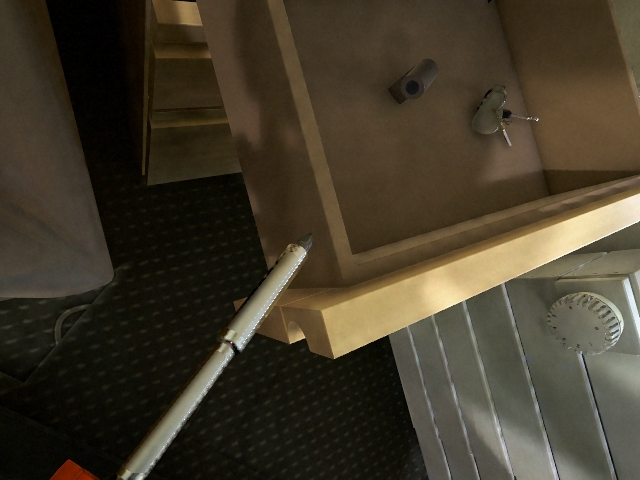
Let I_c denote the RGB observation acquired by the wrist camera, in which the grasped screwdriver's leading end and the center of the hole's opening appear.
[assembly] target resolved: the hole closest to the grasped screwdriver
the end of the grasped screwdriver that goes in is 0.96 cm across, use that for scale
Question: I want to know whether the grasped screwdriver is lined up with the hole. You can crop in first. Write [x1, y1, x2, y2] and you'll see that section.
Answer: [250, 40, 540, 330]
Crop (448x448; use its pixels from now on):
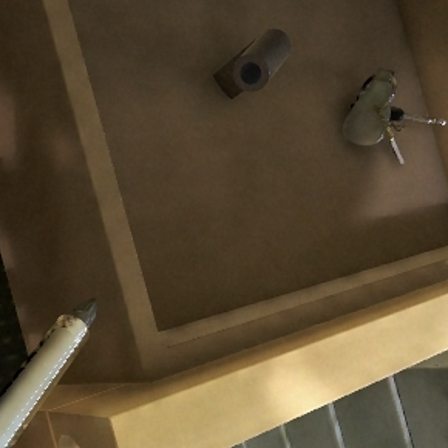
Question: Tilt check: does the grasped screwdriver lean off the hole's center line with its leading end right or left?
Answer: Left
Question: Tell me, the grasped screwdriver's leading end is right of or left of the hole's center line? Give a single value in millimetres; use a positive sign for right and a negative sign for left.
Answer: 10.2
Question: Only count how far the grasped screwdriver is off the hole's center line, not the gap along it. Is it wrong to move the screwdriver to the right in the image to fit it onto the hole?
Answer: Yes
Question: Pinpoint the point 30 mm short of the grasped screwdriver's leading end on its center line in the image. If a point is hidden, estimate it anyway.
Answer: (40, 373)
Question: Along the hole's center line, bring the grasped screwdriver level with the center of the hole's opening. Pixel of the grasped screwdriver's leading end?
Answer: (273, 73)
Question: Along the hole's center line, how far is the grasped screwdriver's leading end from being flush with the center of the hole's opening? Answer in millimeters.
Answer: 160.5 mm
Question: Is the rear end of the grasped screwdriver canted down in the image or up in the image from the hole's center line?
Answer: Up
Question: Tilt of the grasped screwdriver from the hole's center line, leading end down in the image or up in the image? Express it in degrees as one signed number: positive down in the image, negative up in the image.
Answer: 3
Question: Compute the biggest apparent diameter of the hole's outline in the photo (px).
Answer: 22 px
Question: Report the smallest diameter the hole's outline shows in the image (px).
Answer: 21 px
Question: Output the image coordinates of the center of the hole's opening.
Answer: (250, 73)
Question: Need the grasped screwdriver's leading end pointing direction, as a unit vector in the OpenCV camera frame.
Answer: [0.44, -0.62, 0.65]
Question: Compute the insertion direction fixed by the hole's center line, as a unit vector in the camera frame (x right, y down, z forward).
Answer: [0.49, -0.64, 0.59]
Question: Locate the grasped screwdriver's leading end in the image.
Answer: (95, 298)
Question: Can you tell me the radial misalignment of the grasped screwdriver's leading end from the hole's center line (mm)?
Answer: 10.4 mm
